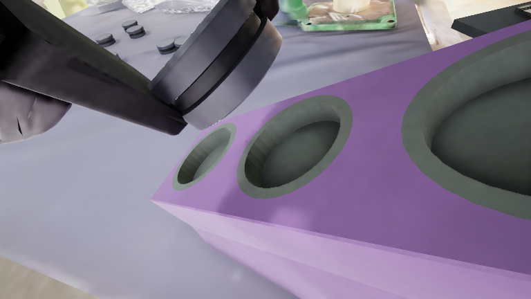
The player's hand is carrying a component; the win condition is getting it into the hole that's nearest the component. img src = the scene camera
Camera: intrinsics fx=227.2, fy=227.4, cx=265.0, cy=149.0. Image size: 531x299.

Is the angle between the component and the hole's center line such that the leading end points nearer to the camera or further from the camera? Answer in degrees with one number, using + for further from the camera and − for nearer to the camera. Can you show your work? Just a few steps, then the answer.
If it were straight, the component would be seen about 77° from end-on
It's seen about 76° from end-on
Its back end leans 77 - 76 = 1° nearer to the camera, so its leading end points further from the camera
Answer: 1
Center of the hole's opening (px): (287, 141)
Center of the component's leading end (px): (236, 83)
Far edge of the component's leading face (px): (228, 73)
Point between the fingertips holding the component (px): (204, 56)
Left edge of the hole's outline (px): (245, 175)
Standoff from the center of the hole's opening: 26.1 mm
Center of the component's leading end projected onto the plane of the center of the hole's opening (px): (288, 144)
